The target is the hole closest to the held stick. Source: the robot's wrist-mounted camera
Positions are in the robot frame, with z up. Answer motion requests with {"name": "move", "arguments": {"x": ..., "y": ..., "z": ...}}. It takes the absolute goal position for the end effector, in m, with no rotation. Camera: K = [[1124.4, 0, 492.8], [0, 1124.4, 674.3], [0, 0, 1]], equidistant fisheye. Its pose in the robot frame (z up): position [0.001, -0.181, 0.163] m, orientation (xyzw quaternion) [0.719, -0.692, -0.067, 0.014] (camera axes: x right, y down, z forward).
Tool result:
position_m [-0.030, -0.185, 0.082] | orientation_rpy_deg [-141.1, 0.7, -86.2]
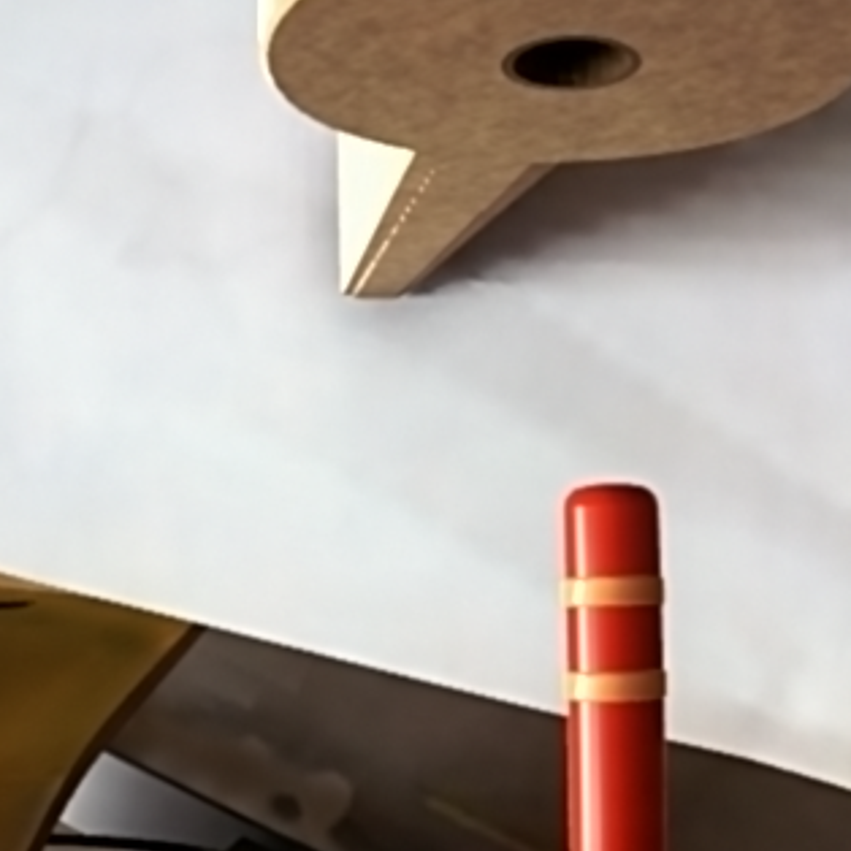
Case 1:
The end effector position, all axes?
[-0.030, -0.185, 0.082]
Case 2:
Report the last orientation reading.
[-141.1, 0.7, -86.2]
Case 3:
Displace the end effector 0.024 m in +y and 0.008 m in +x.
{"name": "move", "arguments": {"x": -0.022, "y": -0.161, "z": 0.082}}
